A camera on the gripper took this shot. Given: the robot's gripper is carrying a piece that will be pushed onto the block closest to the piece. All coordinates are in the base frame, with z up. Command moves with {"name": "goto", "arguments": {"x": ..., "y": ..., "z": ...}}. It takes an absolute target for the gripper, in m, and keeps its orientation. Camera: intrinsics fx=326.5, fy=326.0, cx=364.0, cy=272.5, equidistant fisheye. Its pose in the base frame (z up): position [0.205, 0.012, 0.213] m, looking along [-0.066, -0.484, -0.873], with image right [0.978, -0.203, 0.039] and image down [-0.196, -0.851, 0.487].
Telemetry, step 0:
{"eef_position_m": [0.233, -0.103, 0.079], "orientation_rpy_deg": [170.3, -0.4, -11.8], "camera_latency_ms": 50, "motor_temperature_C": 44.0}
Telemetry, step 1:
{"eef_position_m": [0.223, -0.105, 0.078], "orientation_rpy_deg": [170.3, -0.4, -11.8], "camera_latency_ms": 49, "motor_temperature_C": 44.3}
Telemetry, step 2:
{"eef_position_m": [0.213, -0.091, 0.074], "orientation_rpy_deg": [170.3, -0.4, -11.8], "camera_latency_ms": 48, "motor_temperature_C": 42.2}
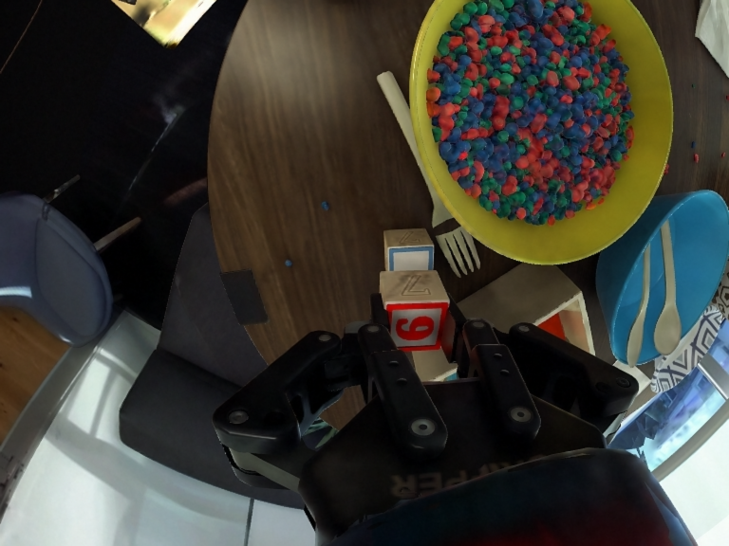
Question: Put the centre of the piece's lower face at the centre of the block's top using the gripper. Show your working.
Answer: Now at [0.213, -0.091, 0.074]
Move by [0.008, -0.004, -0.035]
x: 0.213 + 0.008 = 0.221
y: -0.091 - 0.004 = -0.095
z: 0.074 - 0.035 = 0.039
So: {"name": "goto", "arguments": {"x": 0.221, "y": -0.095, "z": 0.039}}
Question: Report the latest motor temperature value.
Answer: 42.2 C
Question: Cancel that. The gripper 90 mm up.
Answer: {"name": "goto", "arguments": {"x": 0.213, "y": -0.091, "z": 0.164}}
